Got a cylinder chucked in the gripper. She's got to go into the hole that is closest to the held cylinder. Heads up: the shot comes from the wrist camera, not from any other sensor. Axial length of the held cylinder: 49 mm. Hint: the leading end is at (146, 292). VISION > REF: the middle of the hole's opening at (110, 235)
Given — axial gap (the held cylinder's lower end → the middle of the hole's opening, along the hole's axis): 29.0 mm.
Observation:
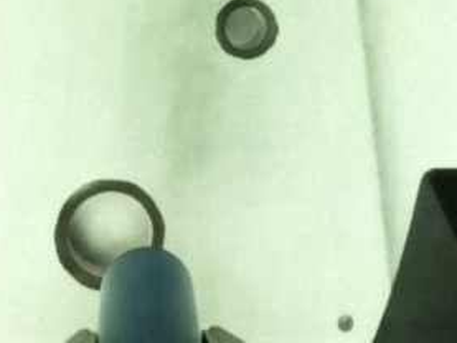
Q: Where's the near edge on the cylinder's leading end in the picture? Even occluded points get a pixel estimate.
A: (137, 246)
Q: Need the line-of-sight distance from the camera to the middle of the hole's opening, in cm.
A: 21.9 cm
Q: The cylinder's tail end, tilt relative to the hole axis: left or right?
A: Left
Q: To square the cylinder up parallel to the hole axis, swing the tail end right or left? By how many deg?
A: 4 deg right
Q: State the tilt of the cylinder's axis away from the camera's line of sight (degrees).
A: 20
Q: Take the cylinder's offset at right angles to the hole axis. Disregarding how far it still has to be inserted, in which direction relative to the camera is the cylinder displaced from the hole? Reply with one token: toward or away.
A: away
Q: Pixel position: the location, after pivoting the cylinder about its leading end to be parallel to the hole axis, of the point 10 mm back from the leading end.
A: (152, 314)
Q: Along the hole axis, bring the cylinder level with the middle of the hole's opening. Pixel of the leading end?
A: (134, 242)
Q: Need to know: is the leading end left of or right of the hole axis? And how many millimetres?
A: 4.5 mm right
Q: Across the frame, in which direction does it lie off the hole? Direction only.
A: right
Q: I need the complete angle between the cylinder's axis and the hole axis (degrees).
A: 4
